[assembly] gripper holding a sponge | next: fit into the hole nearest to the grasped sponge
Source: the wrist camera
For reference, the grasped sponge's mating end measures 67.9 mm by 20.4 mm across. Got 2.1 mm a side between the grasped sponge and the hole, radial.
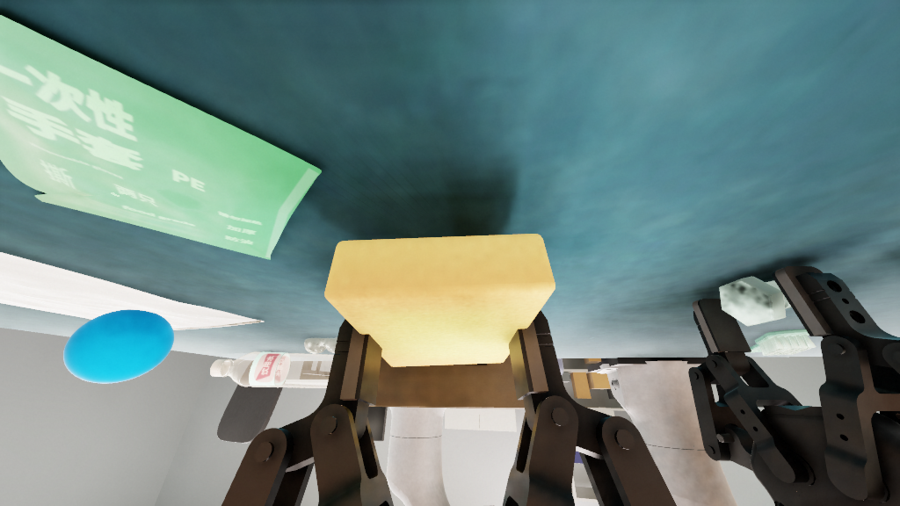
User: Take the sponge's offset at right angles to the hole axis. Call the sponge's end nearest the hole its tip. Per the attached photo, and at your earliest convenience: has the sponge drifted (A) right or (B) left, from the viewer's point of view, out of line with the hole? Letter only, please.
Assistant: A

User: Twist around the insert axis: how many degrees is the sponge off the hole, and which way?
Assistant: 3°, counterclockwise

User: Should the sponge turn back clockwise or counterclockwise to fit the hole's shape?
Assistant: clockwise

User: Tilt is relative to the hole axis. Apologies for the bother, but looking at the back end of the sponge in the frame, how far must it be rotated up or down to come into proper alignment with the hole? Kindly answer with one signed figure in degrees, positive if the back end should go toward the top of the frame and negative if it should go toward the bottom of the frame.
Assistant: -5°

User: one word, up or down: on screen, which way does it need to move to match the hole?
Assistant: up
